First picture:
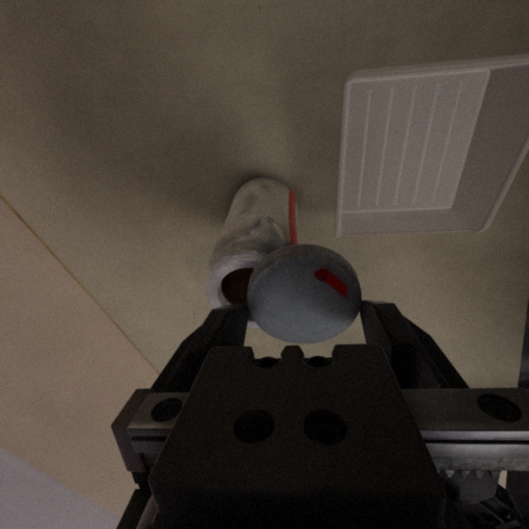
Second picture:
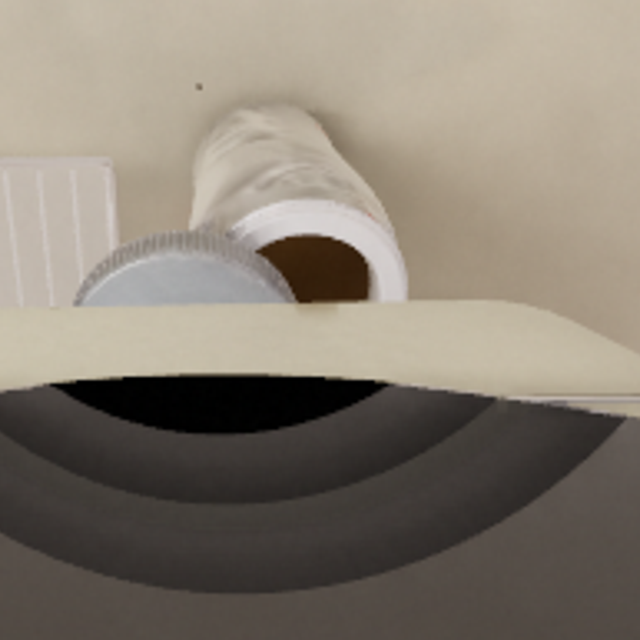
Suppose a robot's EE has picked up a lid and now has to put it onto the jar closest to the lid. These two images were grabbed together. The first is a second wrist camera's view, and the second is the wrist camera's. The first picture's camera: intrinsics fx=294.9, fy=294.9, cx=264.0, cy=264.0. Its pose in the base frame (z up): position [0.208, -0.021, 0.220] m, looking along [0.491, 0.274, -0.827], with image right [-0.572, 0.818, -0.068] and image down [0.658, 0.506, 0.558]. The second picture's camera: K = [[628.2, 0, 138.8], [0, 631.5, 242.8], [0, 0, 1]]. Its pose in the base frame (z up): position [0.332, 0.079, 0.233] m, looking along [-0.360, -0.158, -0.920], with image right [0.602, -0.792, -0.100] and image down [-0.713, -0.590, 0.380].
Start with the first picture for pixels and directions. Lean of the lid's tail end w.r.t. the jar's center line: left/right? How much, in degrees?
Left, 1 degree
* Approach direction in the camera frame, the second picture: [0.10, -0.38, 0.92]
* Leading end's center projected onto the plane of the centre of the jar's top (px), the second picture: (184, 326)

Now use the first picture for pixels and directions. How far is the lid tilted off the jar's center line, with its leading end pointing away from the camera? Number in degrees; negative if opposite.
3
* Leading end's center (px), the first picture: (302, 292)

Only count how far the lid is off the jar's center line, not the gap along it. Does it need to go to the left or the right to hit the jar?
left

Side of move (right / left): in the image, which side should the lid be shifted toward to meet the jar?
Left
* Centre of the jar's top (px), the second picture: (302, 306)
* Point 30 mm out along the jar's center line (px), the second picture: (326, 387)
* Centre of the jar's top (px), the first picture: (249, 297)
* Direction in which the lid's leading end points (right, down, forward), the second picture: [0.09, -0.43, 0.90]
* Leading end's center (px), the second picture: (184, 334)
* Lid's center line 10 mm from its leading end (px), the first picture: (303, 305)

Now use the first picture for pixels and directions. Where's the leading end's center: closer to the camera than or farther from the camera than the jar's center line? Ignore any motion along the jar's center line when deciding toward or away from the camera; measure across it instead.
Closer
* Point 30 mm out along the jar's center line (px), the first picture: (241, 344)
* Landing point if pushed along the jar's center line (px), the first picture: (302, 287)

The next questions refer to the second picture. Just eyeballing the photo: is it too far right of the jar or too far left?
It's too far left.
